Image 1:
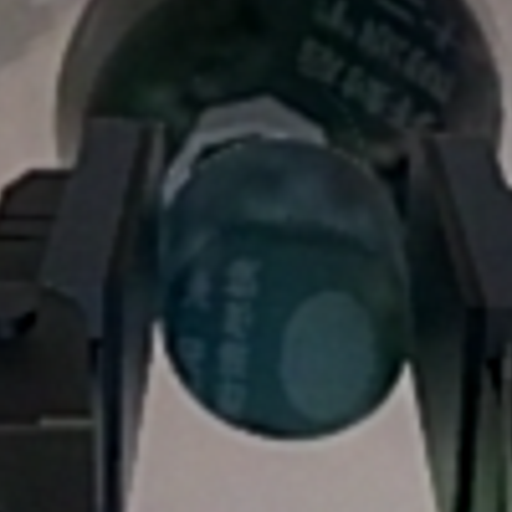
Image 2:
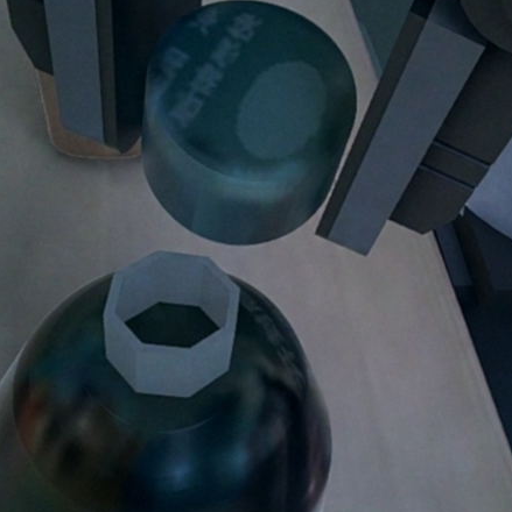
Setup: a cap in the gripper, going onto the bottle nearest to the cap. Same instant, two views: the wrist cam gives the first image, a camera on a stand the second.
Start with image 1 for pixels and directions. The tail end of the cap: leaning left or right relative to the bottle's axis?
Right
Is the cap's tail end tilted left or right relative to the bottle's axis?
Right
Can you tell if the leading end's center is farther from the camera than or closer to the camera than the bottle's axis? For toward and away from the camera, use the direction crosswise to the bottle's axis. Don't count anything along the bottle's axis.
Closer
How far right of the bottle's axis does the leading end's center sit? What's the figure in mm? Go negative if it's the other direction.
5
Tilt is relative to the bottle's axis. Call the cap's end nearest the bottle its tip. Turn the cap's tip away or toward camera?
away
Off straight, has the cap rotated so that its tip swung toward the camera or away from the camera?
Toward the camera
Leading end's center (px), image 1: [282, 245]
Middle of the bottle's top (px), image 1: [246, 204]
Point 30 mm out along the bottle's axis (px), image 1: [218, 293]
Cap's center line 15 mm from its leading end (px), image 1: [285, 337]
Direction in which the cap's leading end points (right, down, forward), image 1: [0.04, -0.33, 0.94]
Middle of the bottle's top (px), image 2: [174, 301]
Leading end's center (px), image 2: [241, 159]
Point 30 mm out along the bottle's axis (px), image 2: [181, 154]
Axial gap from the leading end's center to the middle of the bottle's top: 28 mm
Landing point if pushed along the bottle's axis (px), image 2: [223, 292]
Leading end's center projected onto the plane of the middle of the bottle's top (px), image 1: [299, 169]
